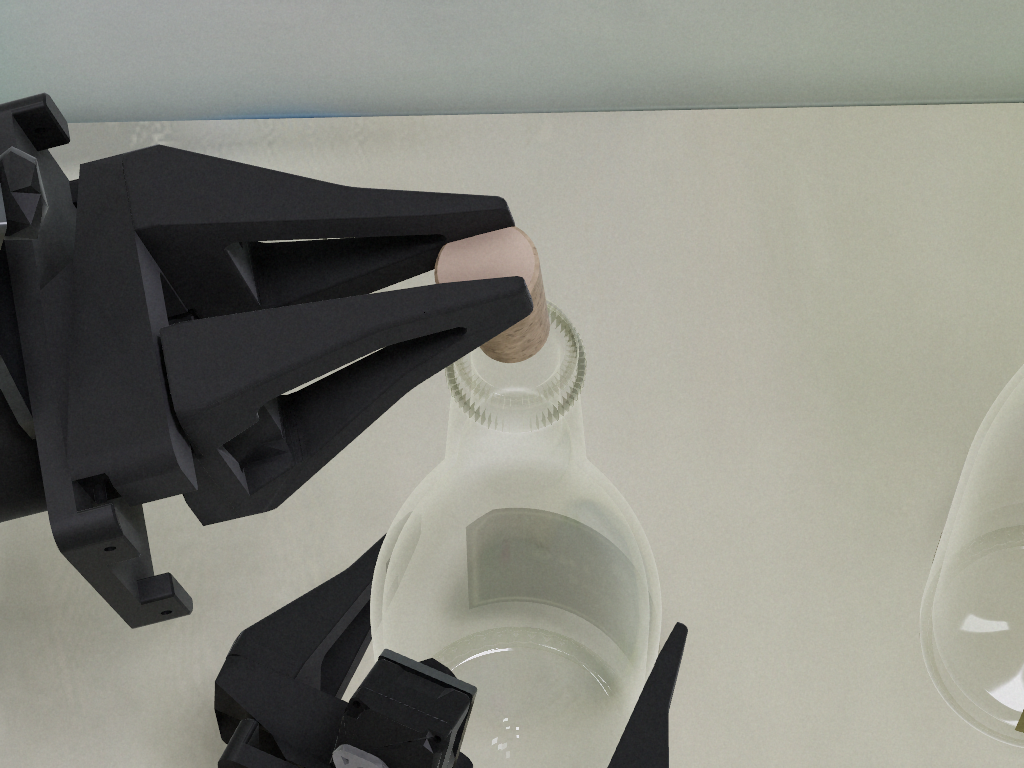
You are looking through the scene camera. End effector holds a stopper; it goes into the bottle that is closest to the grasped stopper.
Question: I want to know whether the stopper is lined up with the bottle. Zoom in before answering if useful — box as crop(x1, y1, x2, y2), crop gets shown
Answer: crop(430, 210, 650, 430)
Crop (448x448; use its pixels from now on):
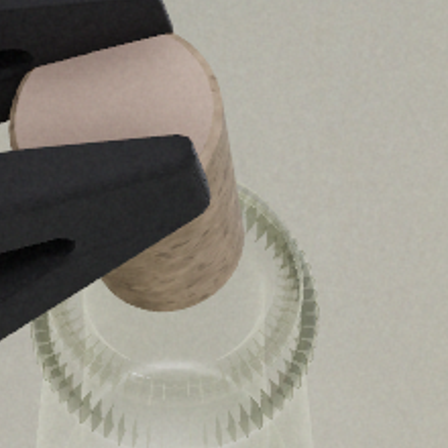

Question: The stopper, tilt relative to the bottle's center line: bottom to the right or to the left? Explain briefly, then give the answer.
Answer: Bottom at (169, 244)
30 mm back along its center line: (119, 129)
If it were straight, that would be at (169, 121)
The difference has a component of 50.0 px to the left
At about 9.53 px/mm, that's 50.0 / 9.53 = 5.2 mm
Its top leans asin(5.2 / 30) = 10° that way, so its bottom points to the right
Answer: Right

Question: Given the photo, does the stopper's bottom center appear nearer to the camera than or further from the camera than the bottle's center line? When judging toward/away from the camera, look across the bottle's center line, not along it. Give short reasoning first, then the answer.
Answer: Bottom at (169, 244), bottle at (174, 275)
Gap along the axis ≈ 4.6 mm
Pushed straight in, it lands at (169, 262)
Its miss has a component of 12.7 px further from the camera
Scale that way ≈ 8.25 px/mm
Offset = 12.7 / 8.25 = 1.5 mm
Answer: Further

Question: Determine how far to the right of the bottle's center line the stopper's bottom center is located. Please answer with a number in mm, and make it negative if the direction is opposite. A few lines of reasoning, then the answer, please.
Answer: Bottom at (169, 244), bottle at (174, 275)
Gap along the axis ≈ 4.6 mm
Pushed straight in, it lands at (169, 262)
Its miss has a component of 4.5 px to the left
Scale that way ≈ 9.12 px/mm
Offset = 4.5 / 9.12 = 0.5 mm
Answer: -0.5

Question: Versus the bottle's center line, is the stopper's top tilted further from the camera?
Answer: No

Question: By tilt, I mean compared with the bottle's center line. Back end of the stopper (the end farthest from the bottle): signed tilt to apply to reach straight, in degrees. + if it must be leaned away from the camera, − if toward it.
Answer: 2°
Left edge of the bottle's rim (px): (72, 275)
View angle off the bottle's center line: 25 deg
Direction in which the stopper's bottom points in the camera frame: [0.18, 0.39, 0.91]
